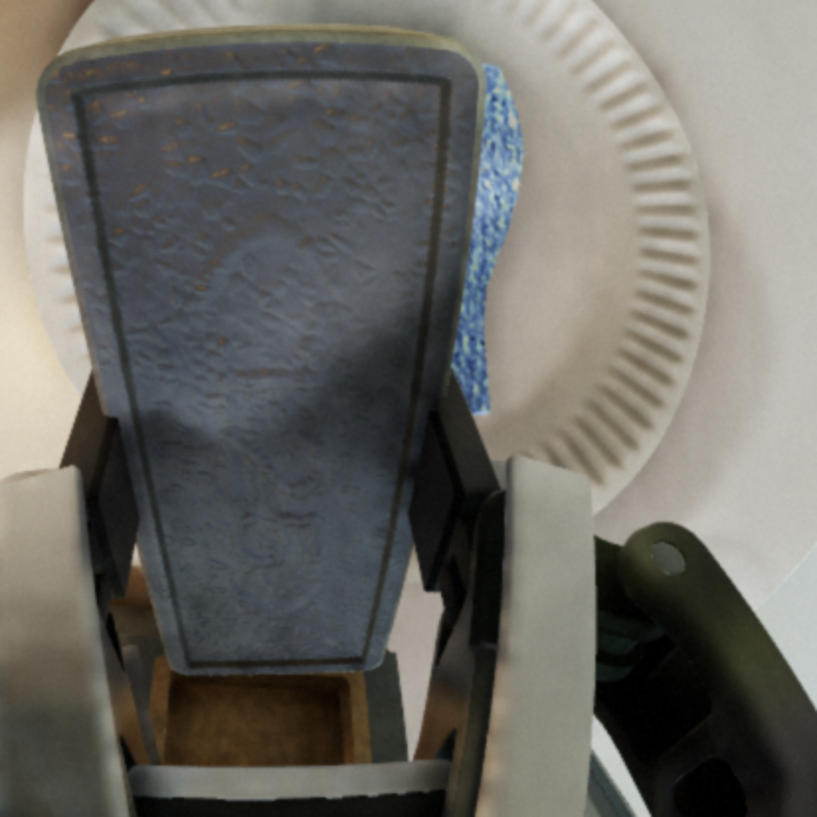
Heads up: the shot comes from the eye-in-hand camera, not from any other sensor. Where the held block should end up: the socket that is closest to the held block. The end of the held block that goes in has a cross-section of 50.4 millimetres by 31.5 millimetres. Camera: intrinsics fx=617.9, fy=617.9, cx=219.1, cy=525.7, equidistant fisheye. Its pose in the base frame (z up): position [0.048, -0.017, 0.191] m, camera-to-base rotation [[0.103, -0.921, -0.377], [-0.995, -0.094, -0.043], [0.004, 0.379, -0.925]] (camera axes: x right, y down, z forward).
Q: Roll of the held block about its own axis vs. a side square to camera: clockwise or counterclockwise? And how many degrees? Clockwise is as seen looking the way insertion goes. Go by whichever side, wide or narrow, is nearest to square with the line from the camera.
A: 1° counterclockwise
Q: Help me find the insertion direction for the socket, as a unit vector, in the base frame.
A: [-0.89, 0.00, -0.46]
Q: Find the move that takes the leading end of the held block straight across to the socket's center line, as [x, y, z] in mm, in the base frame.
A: [-8.0, -0.4, 15.6]
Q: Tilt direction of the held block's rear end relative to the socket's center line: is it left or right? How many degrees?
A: 10° left
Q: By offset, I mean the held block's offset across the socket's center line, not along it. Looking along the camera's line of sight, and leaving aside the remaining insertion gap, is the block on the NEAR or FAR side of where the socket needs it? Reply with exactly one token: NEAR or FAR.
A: FAR
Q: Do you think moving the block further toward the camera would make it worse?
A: No
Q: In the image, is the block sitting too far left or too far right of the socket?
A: Left
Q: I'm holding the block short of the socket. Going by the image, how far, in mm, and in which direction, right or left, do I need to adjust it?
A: 5.6 mm, right
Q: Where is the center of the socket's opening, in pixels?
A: x=261, y=724
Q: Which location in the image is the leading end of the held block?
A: x=274, y=622
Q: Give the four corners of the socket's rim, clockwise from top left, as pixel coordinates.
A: x=170, y=664, x=349, y=676, x=356, y=782, x=161, y=774
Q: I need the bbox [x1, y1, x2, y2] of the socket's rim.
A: [161, 664, 356, 782]
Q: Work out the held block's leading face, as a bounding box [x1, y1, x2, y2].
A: [177, 571, 374, 678]
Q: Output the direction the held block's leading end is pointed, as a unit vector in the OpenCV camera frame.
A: [0.07, 0.67, 0.74]
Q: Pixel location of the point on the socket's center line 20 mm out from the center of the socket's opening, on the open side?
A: x=273, y=693
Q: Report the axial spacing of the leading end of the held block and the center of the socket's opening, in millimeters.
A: 24.3
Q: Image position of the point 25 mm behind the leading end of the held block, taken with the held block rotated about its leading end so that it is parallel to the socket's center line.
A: x=293, y=562
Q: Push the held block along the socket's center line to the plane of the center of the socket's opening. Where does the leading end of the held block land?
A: x=260, y=667
